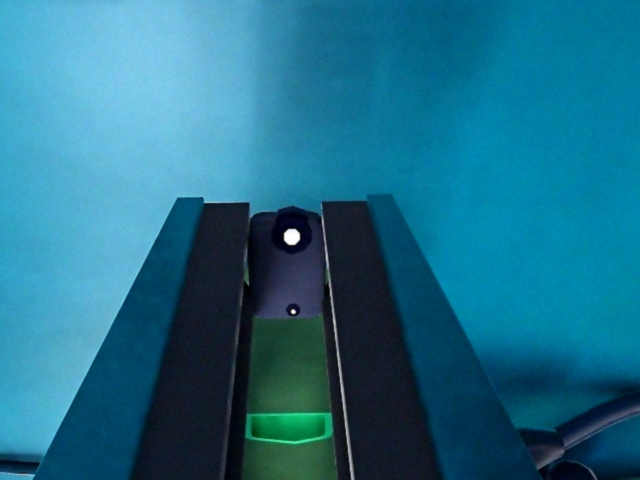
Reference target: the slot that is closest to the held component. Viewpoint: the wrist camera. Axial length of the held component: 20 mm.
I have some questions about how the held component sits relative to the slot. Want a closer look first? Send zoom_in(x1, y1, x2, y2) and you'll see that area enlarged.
zoom_in(110, 110, 450, 450)
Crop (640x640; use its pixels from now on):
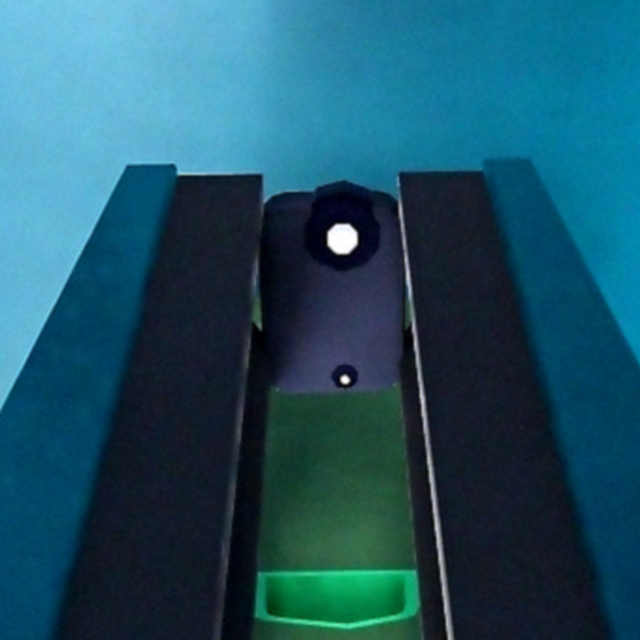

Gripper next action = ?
Tilt the held component's tail end 13.4° towards the camera, pivoting on its leading end. Then slide it straight in.

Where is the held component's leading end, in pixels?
(334, 387)

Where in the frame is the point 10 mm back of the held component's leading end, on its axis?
(333, 288)

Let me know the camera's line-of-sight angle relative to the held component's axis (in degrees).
63.0

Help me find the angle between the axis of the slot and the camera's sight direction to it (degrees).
40.7

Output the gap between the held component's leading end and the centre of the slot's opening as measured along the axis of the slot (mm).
29.5

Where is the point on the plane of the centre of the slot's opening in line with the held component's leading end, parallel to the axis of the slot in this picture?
(333, 602)
